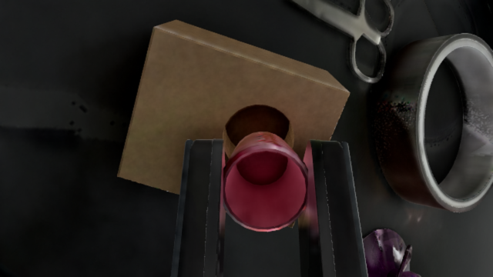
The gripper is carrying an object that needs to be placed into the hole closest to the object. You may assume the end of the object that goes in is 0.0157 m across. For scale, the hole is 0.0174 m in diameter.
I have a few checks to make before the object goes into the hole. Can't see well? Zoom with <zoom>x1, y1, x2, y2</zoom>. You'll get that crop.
<zoom>140, 20, 330, 210</zoom>
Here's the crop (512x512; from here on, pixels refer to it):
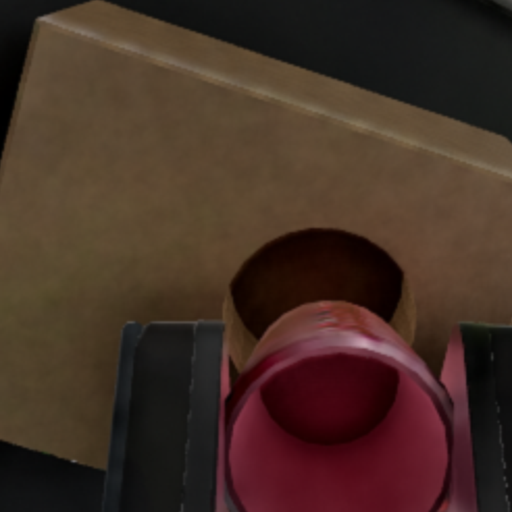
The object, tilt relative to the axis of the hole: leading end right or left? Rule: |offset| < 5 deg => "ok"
ok
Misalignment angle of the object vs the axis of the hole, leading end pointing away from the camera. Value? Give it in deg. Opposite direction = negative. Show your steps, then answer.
If it were straight, the object would be seen about 23° from end-on
It's seen about 17° from end-on
Its back end leans 23 - 17 = 6° towards the camera, so its leading end points away from the camera
So: 6
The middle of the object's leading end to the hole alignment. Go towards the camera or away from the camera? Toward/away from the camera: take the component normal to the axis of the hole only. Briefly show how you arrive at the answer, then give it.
Leading end at (328, 372), hole at (319, 321)
Gap along the axis ≈ 5.3 mm
Pushed straight in, it lands at (326, 350)
Its miss has a component of 29.1 px away from the camera
Scale that way ≈ 10.34 px/mm
Offset = 29.1 / 10.34 = 2.8 mm
So: Towards
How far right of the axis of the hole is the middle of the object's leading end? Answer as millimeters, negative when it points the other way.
0.5
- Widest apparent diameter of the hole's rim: 195 px
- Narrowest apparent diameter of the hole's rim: 182 px
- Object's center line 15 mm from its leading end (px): (335, 431)
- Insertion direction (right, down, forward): [0.01, -0.34, 0.94]
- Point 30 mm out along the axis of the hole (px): (329, 481)
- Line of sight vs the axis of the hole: 20 deg
